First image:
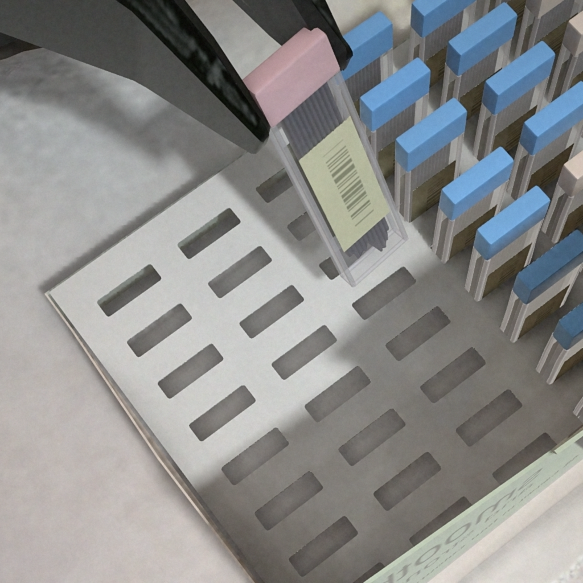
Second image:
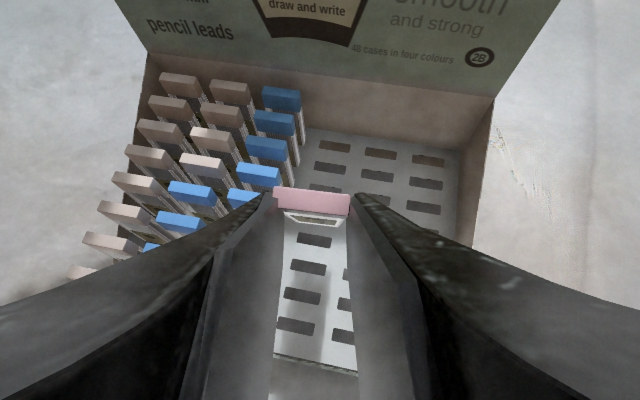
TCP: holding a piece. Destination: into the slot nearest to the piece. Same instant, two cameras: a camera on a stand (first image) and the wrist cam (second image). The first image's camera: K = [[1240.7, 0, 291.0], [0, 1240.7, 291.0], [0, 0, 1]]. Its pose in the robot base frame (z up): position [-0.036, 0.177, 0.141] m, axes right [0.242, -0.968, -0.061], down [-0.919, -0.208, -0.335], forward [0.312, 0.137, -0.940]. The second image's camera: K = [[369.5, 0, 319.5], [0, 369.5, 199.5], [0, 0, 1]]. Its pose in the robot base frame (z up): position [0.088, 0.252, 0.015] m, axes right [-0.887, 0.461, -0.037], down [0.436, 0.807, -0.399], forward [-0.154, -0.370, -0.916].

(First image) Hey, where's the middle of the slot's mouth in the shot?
(384, 293)
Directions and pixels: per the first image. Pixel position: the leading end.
(375, 258)
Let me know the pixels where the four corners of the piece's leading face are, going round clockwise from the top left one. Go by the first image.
(339, 276), (395, 227), (410, 239), (354, 289)
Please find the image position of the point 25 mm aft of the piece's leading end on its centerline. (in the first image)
(348, 199)
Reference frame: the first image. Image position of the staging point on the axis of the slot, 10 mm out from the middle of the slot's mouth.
(384, 279)
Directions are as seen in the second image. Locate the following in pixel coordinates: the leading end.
(318, 218)
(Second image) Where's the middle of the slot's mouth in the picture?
(314, 240)
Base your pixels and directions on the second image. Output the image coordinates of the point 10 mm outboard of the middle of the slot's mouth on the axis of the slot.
(313, 234)
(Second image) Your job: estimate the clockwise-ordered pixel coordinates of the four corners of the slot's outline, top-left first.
(298, 231), (332, 237), (330, 249), (295, 242)
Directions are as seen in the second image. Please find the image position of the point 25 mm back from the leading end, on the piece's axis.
(316, 214)
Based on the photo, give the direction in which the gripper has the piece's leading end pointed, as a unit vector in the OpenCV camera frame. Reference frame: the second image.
[0.02, 0.11, 0.99]
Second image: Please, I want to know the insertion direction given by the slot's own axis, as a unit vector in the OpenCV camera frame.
[0.04, 0.40, 0.92]
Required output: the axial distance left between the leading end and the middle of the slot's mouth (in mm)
31.3
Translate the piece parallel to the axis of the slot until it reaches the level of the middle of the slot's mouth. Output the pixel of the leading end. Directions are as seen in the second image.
(320, 240)
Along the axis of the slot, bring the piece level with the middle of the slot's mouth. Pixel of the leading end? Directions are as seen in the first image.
(374, 301)
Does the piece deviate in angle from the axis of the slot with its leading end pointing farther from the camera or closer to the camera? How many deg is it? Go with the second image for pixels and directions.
17.3 degrees farther
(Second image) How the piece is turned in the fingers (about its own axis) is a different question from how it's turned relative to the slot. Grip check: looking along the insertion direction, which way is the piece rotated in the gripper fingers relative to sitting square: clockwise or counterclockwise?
Clockwise
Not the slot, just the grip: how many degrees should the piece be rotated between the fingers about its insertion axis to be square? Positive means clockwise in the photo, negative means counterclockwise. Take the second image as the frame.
-6.7°
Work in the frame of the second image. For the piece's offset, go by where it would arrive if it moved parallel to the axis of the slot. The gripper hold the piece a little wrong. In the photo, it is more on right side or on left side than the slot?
Right side
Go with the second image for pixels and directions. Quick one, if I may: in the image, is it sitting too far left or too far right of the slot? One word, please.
right
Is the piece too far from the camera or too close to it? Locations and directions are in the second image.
Too close to the camera, by 0.7 mm.
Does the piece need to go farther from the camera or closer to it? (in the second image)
Farther from the camera, by 0.7 mm.
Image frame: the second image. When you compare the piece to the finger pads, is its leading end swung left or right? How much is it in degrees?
2.0 degrees right
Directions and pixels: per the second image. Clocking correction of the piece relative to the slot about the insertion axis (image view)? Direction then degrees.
CW 4.1 deg
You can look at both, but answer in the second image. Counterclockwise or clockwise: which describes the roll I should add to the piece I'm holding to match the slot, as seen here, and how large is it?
Clockwise, 4.1°.
